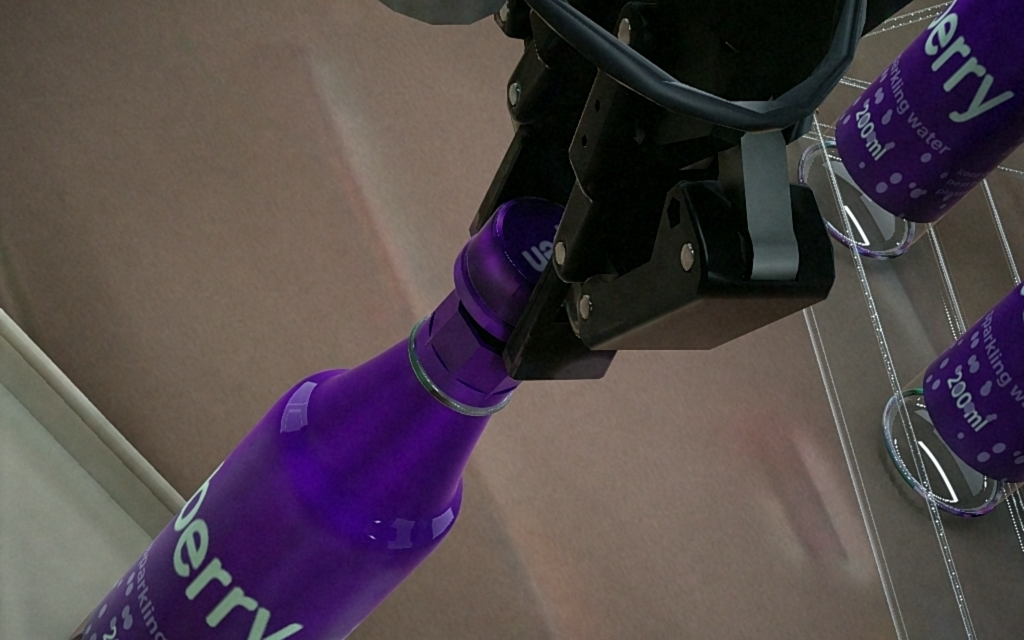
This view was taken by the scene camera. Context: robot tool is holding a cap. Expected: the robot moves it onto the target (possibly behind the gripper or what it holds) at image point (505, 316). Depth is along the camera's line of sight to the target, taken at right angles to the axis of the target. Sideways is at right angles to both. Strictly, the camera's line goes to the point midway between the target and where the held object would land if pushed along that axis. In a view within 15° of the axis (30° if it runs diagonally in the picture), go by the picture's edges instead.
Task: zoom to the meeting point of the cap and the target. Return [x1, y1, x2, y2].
[390, 220, 620, 450]
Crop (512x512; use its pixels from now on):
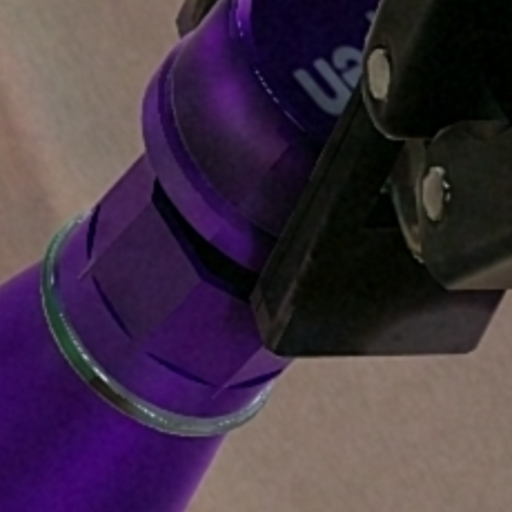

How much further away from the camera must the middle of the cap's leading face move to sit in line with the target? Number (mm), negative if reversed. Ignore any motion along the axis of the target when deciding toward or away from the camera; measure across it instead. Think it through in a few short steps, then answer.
Lower end at [276, 164], target at [257, 215]
Gap along the axis ≈ 4.0 mm
Pushed straight on, it lands at [254, 187]
Its miss has a component of 18.9 px away from the camera
Scale that way ≈ 6.87 px/mm
Offset = 18.9 / 6.87 = 2.8 mm
Answer: -2.8

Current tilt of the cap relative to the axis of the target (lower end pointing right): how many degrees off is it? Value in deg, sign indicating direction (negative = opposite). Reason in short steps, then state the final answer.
Lower end at [276, 164]
10 mm back along its center line: [327, 103]
If it were straight, that would be at [331, 106]
The difference has a component of 5.3 px left
At about 10.57 px/mm, that's 5.3 / 10.57 = 0.5 mm
Its rear end leans asin(0.5 / 10) = 3° that way, so its lower end points right
Answer: 3

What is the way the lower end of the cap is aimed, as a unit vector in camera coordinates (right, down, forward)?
[-0.48, 0.57, 0.67]

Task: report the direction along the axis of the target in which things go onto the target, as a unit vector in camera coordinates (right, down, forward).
[-0.52, 0.55, 0.66]

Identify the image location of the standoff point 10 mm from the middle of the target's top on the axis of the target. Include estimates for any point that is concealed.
[311, 158]

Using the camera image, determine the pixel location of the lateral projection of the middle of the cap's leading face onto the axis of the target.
[278, 192]
